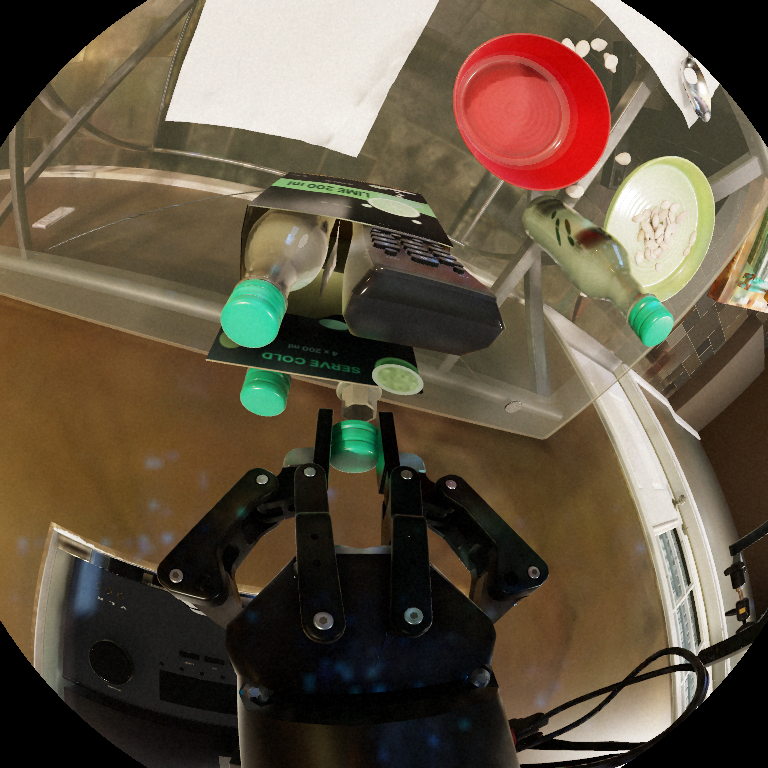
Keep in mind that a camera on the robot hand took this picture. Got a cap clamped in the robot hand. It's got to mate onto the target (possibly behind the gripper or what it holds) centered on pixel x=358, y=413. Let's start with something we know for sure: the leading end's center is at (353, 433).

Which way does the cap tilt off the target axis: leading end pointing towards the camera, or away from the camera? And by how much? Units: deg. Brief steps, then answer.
If it were straight, the cap would be seen about 58° from end-on
It's seen about 56° from end-on
Its back end leans 58 - 56 = 2° towards the camera, so its leading end points away from the camera
Final answer: Away, 2°
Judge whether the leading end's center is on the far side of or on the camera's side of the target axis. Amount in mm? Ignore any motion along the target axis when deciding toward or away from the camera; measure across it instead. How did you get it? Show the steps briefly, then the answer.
Leading end at (353, 433), target at (358, 413)
Gap along the axis ≈ 13.6 mm
Pushed straight on, it lands at (354, 412)
Its miss has a component of 1.1 px towards the camera
Scale that way ≈ 1.09 px/mm
Offset = 1.1 / 1.09 = 1.0 mm
Final answer: Camera's side, 1.0 mm
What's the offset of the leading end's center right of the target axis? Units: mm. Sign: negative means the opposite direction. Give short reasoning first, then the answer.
Leading end at (353, 433), target at (358, 413)
Gap along the axis ≈ 13.6 mm
Pushed straight on, it lands at (354, 412)
Its miss has a component of 4.4 px left
Scale that way ≈ 1.86 px/mm
Offset = 4.4 / 1.86 = 2.4 mm
Final answer: -2.4
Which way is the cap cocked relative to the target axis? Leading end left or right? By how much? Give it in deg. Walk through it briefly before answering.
Leading end at (353, 433)
10 mm back along its center line: (353, 450)
If it were straight, that would be at (353, 451)
The difference has a component of 0.4 px right
At about 2.03 px/mm, that's 0.4 / 2.03 = 0.2 mm
Its back end leans asin(0.2 / 10) = 1° that way, so its leading end points left
Final answer: Left, 1°
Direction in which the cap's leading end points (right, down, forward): [-0.06, -0.73, 0.68]
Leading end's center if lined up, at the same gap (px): (358, 435)
